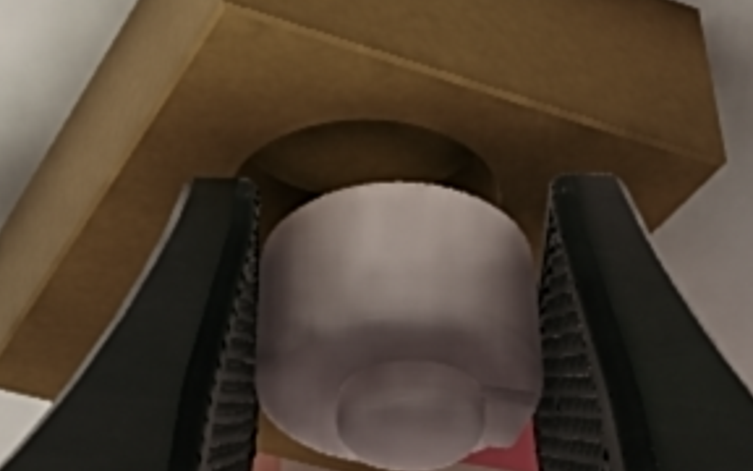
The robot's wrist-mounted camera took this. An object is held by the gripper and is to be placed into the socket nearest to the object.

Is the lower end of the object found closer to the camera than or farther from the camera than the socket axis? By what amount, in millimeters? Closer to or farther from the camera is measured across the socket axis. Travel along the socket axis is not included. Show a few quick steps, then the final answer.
Leading end at (395, 259), socket at (363, 206)
Gap along the axis ≈ 9.5 mm
Pushed straight in, it lands at (393, 177)
Its miss has a component of 27.9 px closer to the camera
Scale that way ≈ 6.22 px/mm
Offset = 27.9 / 6.22 = 4.5 mm
So: closer, 4.5 mm
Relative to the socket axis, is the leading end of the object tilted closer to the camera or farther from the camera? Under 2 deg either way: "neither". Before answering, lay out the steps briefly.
If it were straight, the object would be seen about 55° from end-on
It's seen about 55° from end-on
Its back end leans 55 - 55 = 0°
So: neither
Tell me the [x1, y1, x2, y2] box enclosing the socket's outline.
[226, 119, 500, 283]
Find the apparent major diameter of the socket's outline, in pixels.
275 px
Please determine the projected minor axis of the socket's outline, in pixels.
164 px
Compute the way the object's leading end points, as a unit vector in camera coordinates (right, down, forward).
[0.02, -0.73, 0.69]
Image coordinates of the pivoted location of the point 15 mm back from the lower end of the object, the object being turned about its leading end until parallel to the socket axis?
(400, 402)
